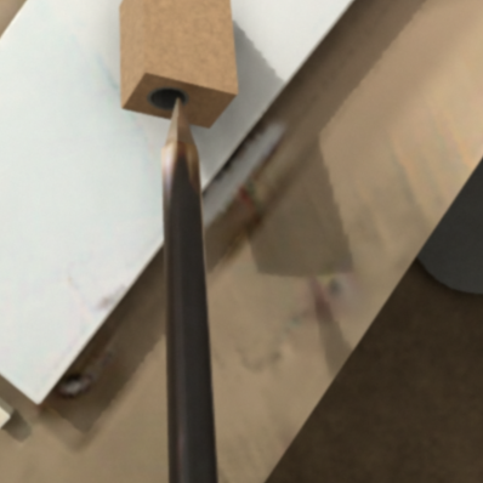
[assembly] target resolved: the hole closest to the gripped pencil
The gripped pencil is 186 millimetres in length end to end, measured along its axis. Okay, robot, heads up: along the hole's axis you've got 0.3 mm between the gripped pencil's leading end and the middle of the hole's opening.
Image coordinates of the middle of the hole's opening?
[167, 98]
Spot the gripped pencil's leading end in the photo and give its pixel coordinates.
[178, 99]
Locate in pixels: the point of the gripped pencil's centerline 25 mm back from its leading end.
[182, 192]
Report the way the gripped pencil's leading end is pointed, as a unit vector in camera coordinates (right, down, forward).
[-0.03, -0.81, 0.59]
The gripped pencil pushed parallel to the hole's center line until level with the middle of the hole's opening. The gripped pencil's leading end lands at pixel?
[178, 97]
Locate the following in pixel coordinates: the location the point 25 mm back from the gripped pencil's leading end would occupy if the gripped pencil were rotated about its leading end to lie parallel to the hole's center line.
[183, 205]
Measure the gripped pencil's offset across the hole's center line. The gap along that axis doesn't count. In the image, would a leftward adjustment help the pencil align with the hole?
Yes
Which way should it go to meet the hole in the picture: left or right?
Left
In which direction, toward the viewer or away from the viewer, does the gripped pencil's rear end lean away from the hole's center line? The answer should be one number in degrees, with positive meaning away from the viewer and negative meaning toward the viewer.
-10
